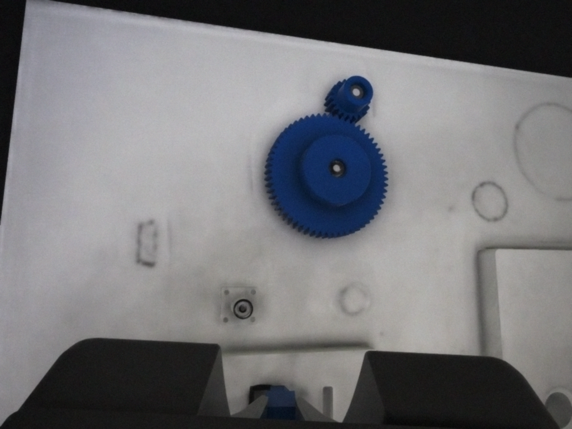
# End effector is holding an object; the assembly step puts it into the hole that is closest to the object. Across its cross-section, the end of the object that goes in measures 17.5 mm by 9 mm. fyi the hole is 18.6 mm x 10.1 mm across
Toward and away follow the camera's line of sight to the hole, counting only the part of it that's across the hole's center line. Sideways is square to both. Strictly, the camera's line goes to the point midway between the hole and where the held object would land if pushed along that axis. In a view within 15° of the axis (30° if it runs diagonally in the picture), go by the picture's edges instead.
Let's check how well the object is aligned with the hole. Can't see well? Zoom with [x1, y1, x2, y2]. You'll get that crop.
[240, 329, 340, 429]
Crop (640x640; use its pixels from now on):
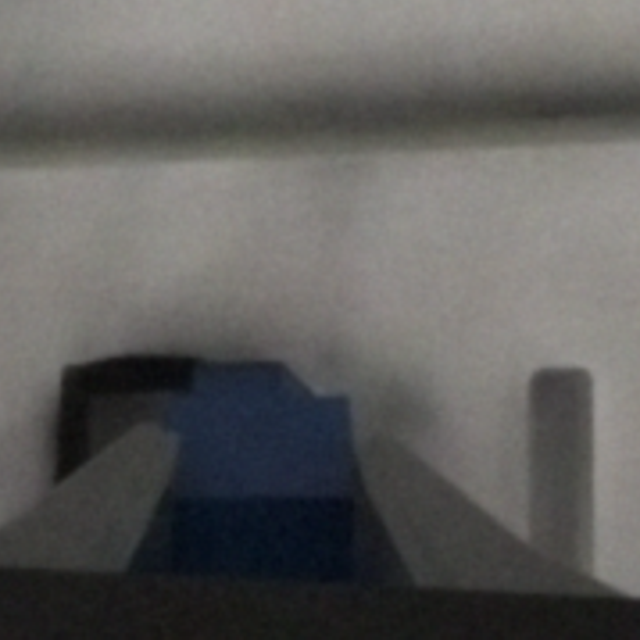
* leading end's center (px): (261, 494)
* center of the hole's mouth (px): (159, 534)
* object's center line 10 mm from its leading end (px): (260, 563)
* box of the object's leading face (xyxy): [194, 361, 329, 629]
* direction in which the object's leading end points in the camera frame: [0.00, 0.07, 1.00]
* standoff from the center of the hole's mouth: 2.5 mm
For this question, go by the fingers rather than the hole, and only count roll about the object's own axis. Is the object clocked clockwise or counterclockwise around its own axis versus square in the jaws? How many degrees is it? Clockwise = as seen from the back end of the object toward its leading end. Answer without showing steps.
counterclockwise, 3.4 degrees
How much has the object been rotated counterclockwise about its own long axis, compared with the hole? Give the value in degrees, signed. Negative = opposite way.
+1.4
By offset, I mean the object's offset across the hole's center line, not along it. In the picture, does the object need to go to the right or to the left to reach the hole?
It needs to go to the left.
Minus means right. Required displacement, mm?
7.2 mm
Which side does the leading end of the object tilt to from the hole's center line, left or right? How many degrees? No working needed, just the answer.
right, 13.1 degrees
